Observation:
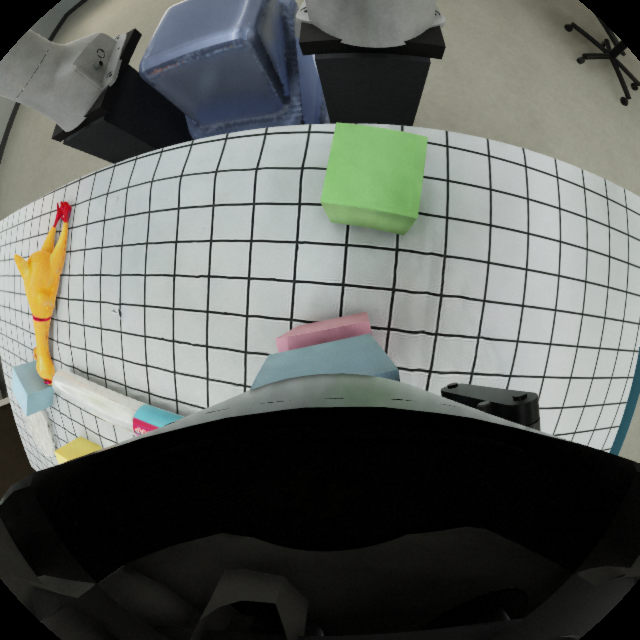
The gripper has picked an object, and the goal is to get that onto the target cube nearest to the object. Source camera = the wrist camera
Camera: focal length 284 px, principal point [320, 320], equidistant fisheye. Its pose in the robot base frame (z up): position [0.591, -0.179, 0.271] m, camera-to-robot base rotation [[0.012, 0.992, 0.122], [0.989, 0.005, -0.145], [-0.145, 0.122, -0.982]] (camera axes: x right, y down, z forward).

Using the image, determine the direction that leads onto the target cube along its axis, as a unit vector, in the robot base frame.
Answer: [0.00, 0.00, -1.00]
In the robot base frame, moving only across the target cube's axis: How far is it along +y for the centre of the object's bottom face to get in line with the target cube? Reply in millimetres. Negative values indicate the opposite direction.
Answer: -0.3
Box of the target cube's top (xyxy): [274, 320, 385, 423]
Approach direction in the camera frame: [0.15, -0.12, 0.98]
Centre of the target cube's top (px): [330, 375]
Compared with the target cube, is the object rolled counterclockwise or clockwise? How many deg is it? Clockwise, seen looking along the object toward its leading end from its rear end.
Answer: 0°
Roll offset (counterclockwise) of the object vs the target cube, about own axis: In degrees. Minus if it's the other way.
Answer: 0
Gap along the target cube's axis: 12.8 mm
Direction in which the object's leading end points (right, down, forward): [-0.01, -0.18, 0.98]
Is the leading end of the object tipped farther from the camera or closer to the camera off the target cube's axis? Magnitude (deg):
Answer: 0°
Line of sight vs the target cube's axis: 19°
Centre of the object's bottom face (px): [329, 391]
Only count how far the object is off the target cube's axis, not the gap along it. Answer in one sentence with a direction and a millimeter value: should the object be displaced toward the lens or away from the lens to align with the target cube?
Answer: It should be displaced 6.9 mm toward the lens.
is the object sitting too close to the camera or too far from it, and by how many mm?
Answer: too far from the camera, 6.9 mm
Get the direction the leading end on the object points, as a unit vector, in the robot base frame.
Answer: [-0.05, -0.15, -0.99]
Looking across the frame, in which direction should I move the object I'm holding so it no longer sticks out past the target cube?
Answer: To the left.
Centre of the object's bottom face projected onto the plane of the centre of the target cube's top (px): [331, 384]
